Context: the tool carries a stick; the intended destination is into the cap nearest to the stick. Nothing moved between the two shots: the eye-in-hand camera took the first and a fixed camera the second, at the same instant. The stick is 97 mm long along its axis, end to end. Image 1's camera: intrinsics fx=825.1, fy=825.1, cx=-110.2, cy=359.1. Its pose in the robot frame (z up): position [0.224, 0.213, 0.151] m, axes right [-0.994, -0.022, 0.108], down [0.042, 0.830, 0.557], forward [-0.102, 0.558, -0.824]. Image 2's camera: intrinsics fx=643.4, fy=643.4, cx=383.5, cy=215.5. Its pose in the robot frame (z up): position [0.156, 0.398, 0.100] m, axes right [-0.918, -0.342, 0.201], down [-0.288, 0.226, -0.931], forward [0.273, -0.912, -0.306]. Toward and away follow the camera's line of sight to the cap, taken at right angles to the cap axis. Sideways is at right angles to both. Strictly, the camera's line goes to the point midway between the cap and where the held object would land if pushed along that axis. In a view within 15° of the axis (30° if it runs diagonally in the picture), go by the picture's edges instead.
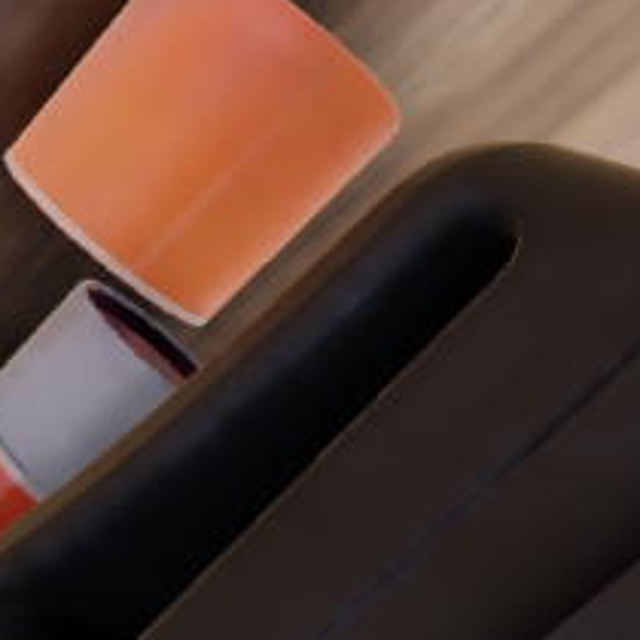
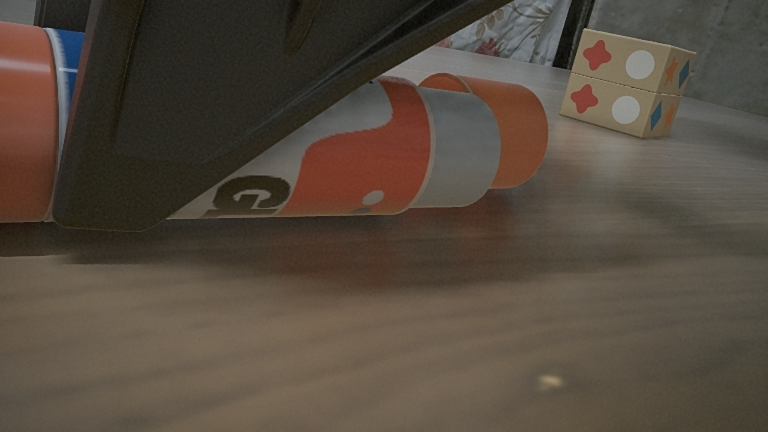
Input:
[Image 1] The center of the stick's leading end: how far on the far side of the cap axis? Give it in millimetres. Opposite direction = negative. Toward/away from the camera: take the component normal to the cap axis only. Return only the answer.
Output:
9

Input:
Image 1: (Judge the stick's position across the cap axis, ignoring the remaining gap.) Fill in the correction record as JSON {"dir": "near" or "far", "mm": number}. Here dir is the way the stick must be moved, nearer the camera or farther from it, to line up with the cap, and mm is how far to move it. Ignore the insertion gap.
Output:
{"dir": "near", "mm": 9}

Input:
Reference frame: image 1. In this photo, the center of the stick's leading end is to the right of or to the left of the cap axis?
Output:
Right
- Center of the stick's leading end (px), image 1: [160, 347]
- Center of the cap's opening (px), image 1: [103, 237]
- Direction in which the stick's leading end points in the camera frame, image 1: [0.59, -0.71, -0.40]
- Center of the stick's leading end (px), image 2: [459, 150]
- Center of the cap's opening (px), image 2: [436, 131]
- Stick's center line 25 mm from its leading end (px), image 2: [362, 144]
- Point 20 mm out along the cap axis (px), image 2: [366, 126]
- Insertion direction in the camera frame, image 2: [0.81, -0.02, 0.59]
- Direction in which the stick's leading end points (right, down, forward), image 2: [0.80, -0.02, 0.59]
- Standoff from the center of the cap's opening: 7 mm
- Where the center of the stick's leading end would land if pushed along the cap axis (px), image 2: [481, 151]
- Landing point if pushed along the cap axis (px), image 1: [201, 307]
